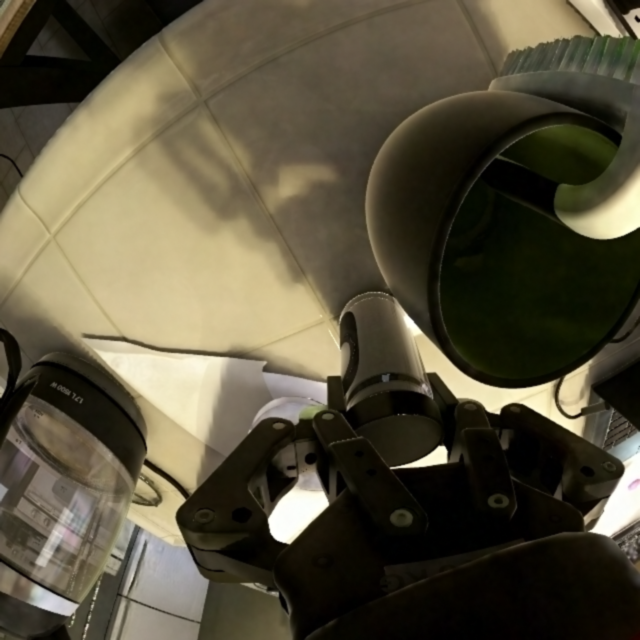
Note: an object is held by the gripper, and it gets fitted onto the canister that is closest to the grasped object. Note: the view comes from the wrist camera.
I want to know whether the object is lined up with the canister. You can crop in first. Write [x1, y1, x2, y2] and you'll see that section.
[280, 320, 460, 500]
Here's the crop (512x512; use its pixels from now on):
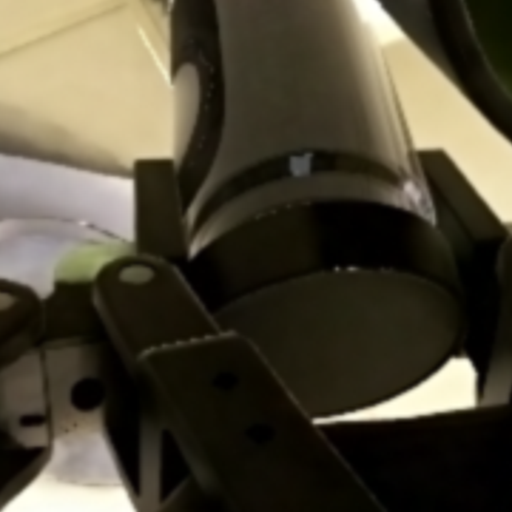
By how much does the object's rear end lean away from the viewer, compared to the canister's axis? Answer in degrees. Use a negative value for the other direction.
5.0
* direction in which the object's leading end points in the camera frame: [0.00, -0.60, 0.80]
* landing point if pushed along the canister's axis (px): (308, 259)
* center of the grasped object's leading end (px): (313, 291)
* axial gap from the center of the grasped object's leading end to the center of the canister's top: 7 mm
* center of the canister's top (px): (309, 259)
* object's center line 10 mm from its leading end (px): (322, 344)
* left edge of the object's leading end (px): (174, 315)
